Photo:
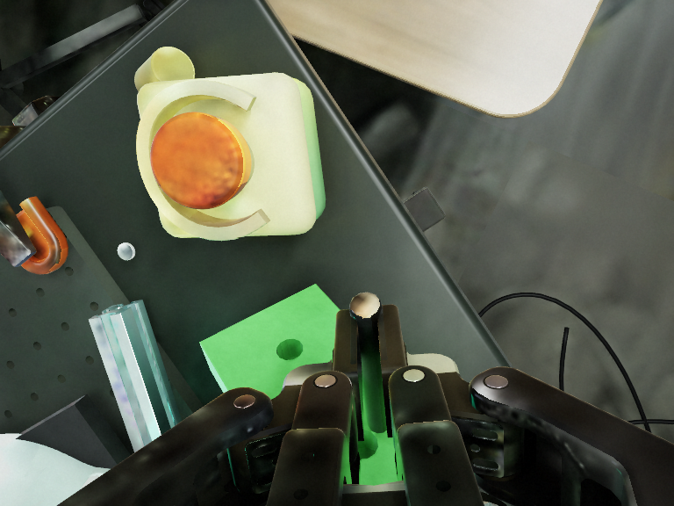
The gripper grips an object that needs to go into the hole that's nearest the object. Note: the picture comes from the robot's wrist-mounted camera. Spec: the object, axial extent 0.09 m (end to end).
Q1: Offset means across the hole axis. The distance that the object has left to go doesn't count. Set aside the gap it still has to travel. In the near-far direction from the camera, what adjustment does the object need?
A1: Move it nearer the camera.
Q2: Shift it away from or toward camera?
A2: Toward
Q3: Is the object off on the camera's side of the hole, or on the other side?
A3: the other side
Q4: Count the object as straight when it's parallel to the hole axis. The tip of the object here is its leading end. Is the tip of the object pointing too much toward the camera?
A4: No
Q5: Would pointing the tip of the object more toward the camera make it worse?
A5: No
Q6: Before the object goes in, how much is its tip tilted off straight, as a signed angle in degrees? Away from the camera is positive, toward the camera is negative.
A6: +11°
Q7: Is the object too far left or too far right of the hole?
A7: right
